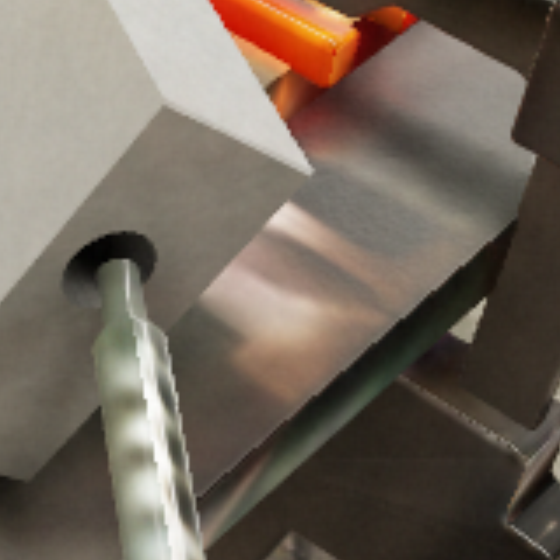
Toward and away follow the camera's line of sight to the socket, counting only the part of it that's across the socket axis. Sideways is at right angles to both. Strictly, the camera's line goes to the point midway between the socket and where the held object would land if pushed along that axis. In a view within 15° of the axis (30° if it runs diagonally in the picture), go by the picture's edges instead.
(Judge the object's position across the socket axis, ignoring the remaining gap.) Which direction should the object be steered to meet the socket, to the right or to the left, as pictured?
It should be steered to the left.
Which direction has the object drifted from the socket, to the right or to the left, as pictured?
It has drifted to the right.
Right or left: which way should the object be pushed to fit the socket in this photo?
It should be pushed to the left.
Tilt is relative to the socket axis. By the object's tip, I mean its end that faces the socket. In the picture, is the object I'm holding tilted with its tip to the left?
No
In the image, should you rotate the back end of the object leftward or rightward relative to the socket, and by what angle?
Rightward, 13°
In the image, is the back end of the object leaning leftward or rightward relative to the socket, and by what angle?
Leftward, 13°
